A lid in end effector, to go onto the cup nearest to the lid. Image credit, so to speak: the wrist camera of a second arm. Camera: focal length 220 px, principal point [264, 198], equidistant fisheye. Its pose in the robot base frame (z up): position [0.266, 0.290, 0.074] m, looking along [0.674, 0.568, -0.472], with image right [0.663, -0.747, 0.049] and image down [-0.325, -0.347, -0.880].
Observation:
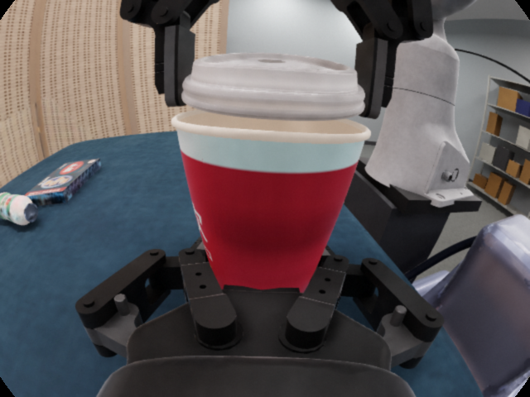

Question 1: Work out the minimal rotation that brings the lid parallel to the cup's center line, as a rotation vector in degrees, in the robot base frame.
[-9, 10, 0]

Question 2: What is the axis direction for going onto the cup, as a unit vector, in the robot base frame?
[0.00, 0.00, -1.00]

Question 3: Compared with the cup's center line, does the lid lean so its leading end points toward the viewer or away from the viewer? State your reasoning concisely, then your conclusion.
If it were straight, the lid would be seen about 90° from end-on
It's seen about 77° from end-on
Its top leans 90 - 77 = 13° toward the viewer, so its leading end points away from the viewer
Answer: away

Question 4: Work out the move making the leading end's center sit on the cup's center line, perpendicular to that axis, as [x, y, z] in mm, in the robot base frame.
[-11.3, -9.0, 0.0]

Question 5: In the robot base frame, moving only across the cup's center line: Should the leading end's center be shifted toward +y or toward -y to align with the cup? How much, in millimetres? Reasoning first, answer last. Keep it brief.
Move to the right ≈ -0.3 mm, along [0.64, -0.77, 0.00]
Move away from the viewer ≈ -14.4 mm, along [0.77, 0.64, 0.00]
y: -0.3 × -0.77 + -14.4 × 0.64 = -9.0 mm
Answer: -y, 9.0 mm

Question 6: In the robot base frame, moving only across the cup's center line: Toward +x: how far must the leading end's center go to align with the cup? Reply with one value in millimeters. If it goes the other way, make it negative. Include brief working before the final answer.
Move to the right ≈ -0.3 mm, along [0.64, -0.77, 0.00]
Move away from the viewer ≈ -14.4 mm, along [0.77, 0.64, 0.00]
x: -0.3 × 0.64 + -14.4 × 0.77 = -11.3 mm
Answer: -11.3

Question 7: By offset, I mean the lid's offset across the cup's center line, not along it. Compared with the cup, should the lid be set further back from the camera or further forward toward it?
Further forward

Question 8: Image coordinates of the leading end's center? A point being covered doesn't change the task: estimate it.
[273, 88]

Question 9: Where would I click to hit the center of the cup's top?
[271, 113]

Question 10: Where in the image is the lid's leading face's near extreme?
[272, 119]

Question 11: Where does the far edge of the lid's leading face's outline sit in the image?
[274, 74]

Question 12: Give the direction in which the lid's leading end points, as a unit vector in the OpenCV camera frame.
[-0.04, 0.75, 0.66]

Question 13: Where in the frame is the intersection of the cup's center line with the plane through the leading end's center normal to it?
[273, 88]

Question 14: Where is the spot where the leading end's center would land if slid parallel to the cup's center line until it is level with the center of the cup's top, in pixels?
[272, 110]
